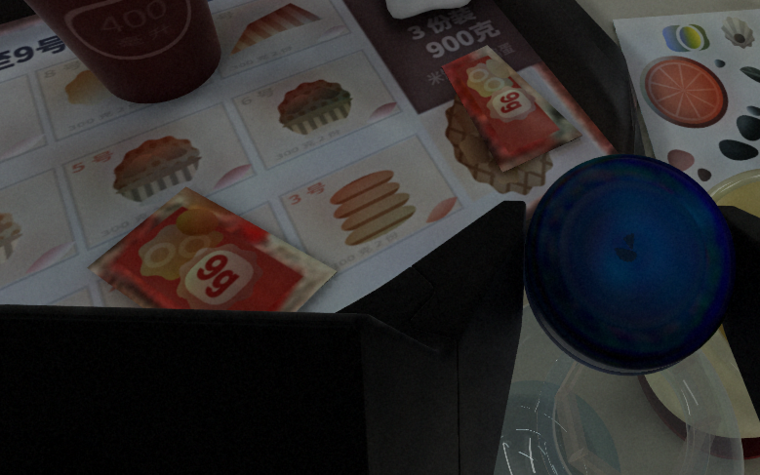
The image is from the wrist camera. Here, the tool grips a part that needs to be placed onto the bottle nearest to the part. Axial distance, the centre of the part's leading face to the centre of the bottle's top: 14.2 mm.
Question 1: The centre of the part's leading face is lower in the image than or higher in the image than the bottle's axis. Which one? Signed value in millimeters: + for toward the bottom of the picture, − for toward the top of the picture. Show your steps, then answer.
Leading end at [618, 270], bottle at [643, 401]
Gap along the axis ≈ 14.2 mm
Pushed straight on, it lands at [600, 296]
Its miss has a component of 103.9 px toward the top of the picture
Scale that way ≈ 5.88 px/mm
Offset = 103.9 / 5.88 = 17.7 mm
=> -17.7
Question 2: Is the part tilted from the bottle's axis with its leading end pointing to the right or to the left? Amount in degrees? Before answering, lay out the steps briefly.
Leading end at [618, 270]
10 mm back along its center line: [627, 258]
If it were straight, that would be at [634, 247]
The difference has a component of 7.8 px to the left
At about 6.24 px/mm, that's 7.8 / 6.24 = 1.2 mm
Its rear end leans asin(1.2 / 10) = 7° that way, so its leading end points to the right
=> 7° right
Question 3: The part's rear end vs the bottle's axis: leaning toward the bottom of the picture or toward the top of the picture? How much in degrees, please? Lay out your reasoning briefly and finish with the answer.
Leading end at [618, 270]
10 mm back along its center line: [627, 258]
If it were straight, that would be at [634, 247]
The difference has a component of 10.4 px toward the bottom of the picture
At about 6.21 px/mm, that's 10.4 / 6.21 = 1.7 mm
Its rear end leans asin(1.7 / 10) = 10° that way, so its leading end points toward the top of the picture
=> 10° down
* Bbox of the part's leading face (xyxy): [524, 179, 713, 375]
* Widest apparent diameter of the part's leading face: 200 px
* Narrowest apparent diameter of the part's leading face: 186 px
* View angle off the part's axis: 13°
